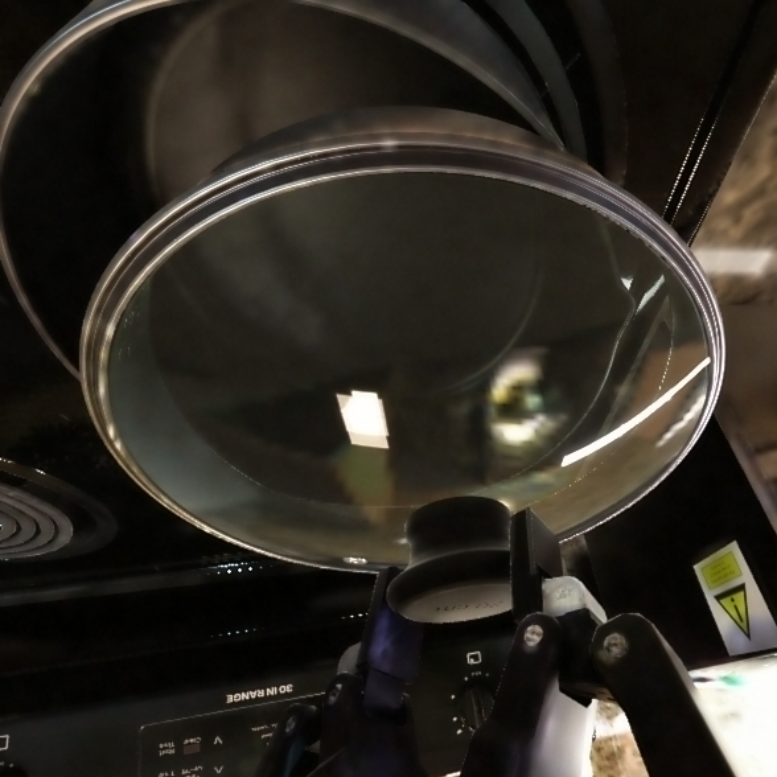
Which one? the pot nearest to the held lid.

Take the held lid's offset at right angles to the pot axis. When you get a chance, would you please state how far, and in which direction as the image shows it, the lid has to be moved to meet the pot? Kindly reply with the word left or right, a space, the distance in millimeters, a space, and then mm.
left 24.9 mm
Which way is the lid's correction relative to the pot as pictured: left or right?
Left
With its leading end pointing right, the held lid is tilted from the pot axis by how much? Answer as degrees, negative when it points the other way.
1
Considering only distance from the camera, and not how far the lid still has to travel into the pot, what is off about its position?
It is too far from the camera
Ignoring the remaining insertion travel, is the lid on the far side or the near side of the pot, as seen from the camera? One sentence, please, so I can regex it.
It is on the far side.
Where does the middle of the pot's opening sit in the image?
x=384, y=388
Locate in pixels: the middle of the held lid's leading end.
x=446, y=420
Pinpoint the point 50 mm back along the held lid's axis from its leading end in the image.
x=458, y=519
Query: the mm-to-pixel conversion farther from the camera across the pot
1.8
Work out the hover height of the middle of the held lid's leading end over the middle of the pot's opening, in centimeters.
1.23 cm
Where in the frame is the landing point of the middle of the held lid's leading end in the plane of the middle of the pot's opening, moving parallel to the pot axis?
x=443, y=399
